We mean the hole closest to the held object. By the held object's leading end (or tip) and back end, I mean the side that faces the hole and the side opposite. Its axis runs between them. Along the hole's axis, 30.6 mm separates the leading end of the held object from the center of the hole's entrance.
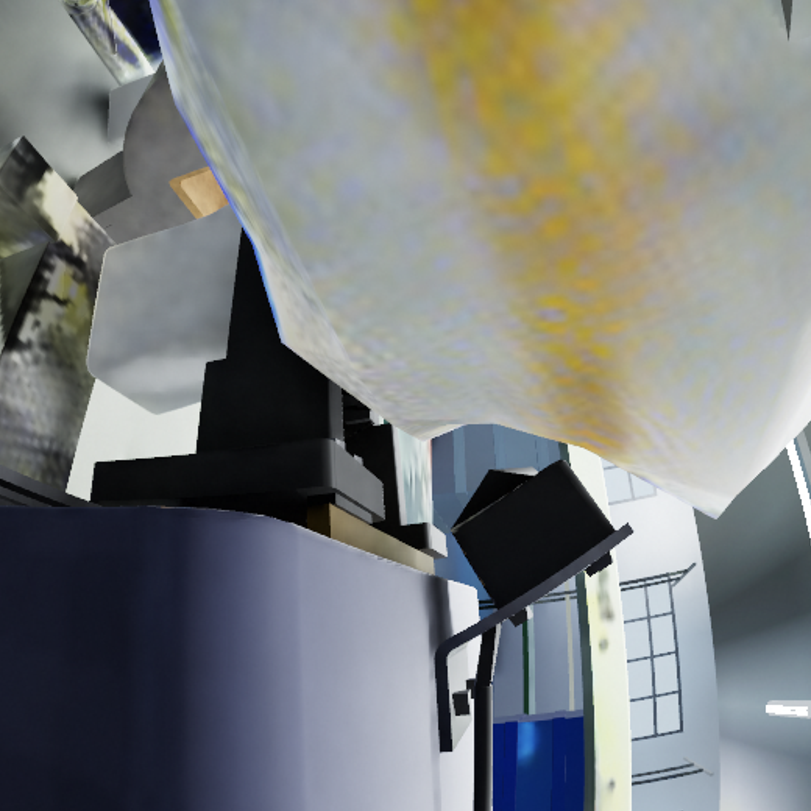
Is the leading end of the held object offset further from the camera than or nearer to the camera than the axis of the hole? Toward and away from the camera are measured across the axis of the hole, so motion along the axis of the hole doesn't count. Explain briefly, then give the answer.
Leading end at (225, 243), hole at (284, 190)
Gap along the axis ≈ 30.6 mm
Pushed straight in, it lands at (243, 173)
Its miss has a component of 9.0 px nearer to the camera
Scale that way ≈ 2.28 px/mm
Offset = 9.0 / 2.28 = 3.9 mm
=> Nearer
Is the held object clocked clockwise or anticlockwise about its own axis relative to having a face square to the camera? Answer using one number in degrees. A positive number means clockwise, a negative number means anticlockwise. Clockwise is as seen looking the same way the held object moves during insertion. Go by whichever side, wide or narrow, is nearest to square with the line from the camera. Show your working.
Across its leading end, its midline runs from (136, 274) to (328, 209)
Square to the camera, that would run from (116, 241) to (334, 246)
So it's rolled about 29° anticlockwise
=> -29
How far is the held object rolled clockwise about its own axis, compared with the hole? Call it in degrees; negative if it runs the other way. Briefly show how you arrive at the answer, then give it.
Across its leading end, its midline runs from (136, 274) to (328, 209)
Matched to the hole, that would run from (138, 277) to (327, 205)
So it's rolled about 3° clockwise
=> 3
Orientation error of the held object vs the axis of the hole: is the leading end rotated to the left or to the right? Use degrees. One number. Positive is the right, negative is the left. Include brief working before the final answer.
Leading end at (225, 243)
30 mm back along its center line: (223, 334)
If it were straight, that would be at (205, 332)
The difference has a component of 18.8 px to the right
At about 3.97 px/mm, that's 18.8 / 3.97 = 4.7 mm
Its back end leans asin(4.7 / 30) = 9° that way, so its leading end points to the left
=> -9
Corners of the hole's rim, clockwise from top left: (176, 181), (357, 123), (393, 202), (227, 245)
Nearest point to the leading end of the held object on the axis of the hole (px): (272, 262)
